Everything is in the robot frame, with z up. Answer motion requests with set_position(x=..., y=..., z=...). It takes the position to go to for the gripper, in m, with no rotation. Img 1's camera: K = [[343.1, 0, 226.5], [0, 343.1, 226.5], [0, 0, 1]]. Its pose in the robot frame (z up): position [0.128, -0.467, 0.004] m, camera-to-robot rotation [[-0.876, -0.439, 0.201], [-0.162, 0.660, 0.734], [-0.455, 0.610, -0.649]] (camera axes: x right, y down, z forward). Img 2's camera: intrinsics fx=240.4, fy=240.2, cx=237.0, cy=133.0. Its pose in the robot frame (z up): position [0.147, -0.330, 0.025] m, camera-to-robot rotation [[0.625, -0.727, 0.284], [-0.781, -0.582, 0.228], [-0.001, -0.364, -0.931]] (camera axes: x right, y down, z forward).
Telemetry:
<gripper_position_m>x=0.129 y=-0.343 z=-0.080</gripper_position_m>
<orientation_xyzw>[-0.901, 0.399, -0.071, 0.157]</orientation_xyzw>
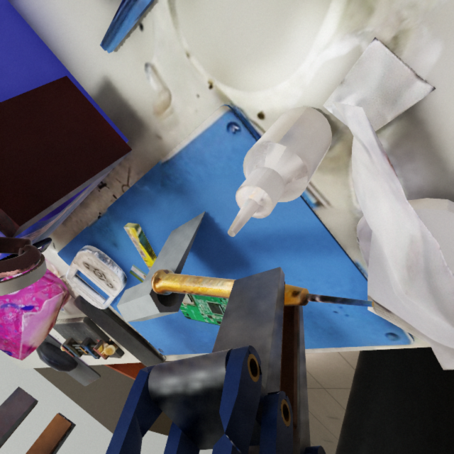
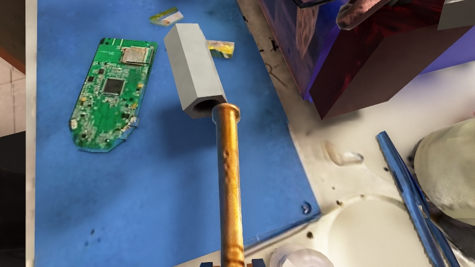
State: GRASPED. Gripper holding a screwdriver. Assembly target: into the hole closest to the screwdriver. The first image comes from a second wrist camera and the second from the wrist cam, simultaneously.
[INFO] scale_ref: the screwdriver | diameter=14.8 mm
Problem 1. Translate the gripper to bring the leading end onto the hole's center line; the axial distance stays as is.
set_position(x=0.121, y=-0.338, z=-0.080)
